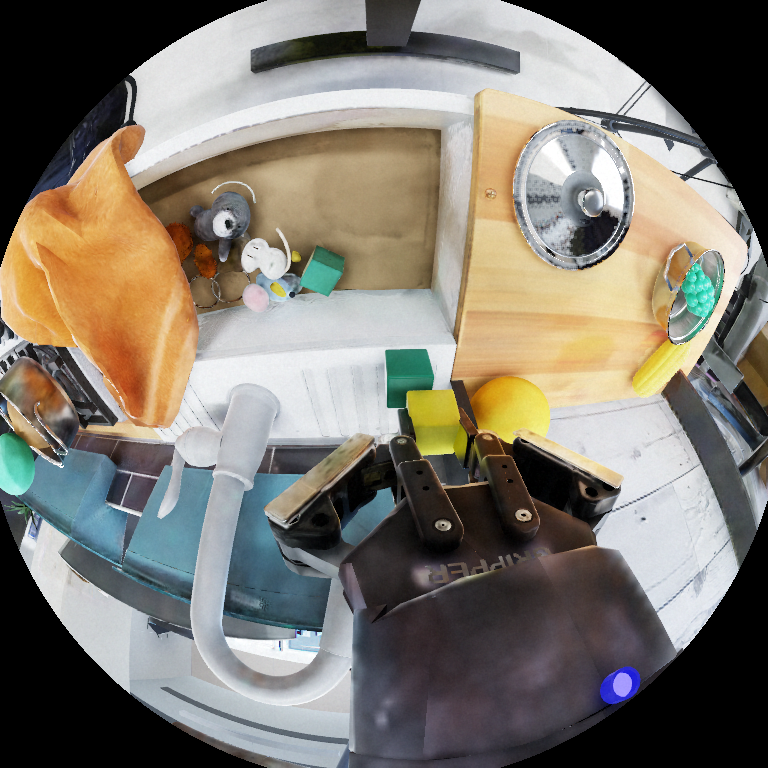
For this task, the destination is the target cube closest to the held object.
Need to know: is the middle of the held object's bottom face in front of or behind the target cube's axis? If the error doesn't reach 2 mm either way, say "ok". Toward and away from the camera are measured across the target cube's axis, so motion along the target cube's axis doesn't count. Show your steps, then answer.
Leading end at x=428, y=405, target cube at x=410, y=394
Gap along the axis ≈ 5.0 mm
Pushed straight on, it lands at x=427, y=399
Its miss has a component of 8.8 px away from the viewer
Scale that way ≈ 1.01 px/mm
Offset = 8.8 / 1.01 = 8.7 mm
So: behind

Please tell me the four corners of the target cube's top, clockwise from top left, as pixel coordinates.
x=387, y=378, x=435, y=376, x=429, y=407, x=386, y=409

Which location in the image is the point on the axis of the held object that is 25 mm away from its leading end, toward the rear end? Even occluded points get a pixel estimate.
x=433, y=436

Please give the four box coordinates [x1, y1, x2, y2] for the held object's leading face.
[405, 388, 453, 421]

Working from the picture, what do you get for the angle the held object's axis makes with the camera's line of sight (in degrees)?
47 deg

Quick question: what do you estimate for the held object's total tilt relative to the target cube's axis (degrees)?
4 deg
